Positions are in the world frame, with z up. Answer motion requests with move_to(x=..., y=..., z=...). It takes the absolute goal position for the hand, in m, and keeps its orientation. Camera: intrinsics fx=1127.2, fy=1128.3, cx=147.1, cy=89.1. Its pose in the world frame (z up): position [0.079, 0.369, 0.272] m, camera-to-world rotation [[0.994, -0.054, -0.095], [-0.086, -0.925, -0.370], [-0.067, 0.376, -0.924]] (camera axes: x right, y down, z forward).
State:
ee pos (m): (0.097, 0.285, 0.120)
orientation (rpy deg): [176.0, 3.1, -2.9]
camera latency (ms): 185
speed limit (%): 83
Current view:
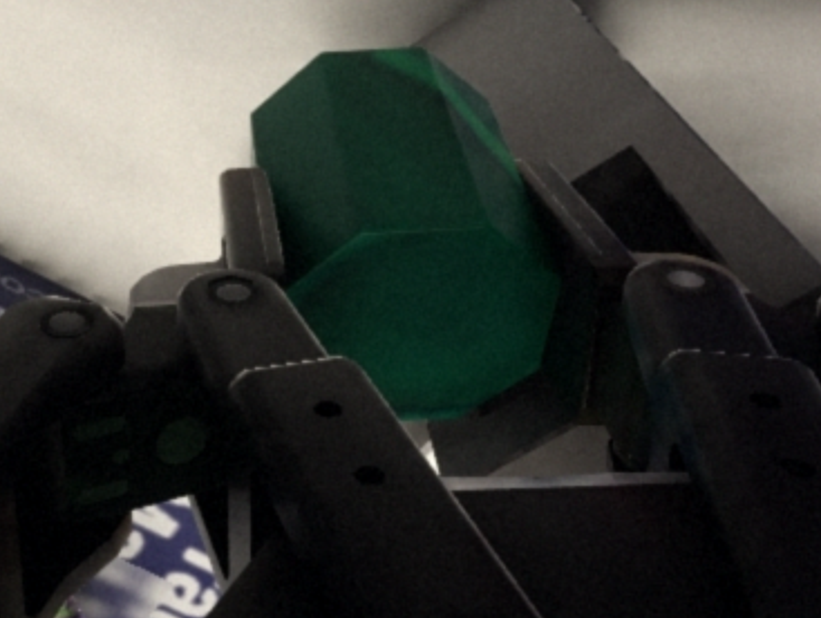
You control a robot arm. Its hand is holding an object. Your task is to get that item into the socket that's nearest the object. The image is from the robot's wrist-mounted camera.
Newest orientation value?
[176.0, 3.1, -2.9]
